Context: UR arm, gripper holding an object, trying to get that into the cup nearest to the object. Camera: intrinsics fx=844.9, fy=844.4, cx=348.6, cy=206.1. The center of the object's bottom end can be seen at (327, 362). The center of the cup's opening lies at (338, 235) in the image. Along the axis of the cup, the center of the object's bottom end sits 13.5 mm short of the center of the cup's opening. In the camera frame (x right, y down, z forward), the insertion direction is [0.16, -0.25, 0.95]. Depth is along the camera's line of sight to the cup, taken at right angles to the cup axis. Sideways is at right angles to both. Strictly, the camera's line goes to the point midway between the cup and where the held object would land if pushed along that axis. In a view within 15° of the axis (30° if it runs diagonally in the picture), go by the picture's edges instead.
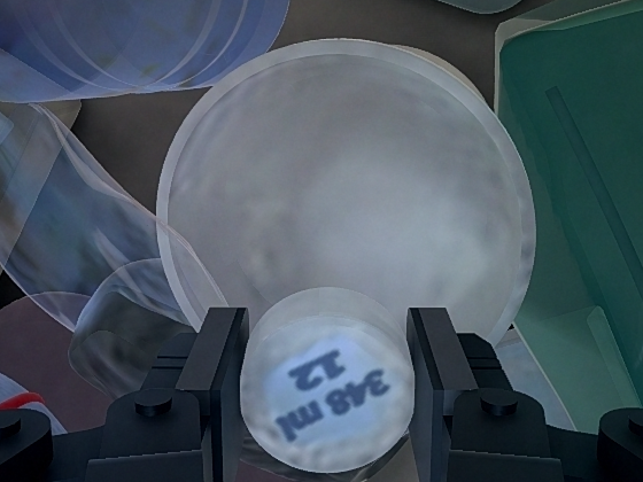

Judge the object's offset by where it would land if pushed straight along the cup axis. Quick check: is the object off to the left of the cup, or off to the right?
It's off to the right.
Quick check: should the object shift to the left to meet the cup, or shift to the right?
It should shift to the left.
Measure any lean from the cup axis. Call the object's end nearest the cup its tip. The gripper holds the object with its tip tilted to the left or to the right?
The tip is tilted to the left.
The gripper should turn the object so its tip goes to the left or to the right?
So the tip goes to the right.
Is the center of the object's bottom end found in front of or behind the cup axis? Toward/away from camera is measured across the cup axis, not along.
Behind
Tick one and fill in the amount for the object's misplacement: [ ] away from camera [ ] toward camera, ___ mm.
Away from camera, 18.5 mm
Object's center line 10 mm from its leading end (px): (327, 388)
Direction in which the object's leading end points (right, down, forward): [-0.03, -0.27, 0.96]
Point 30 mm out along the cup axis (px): (306, 288)
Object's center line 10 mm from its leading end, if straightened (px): (316, 386)
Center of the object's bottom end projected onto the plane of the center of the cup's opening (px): (339, 334)
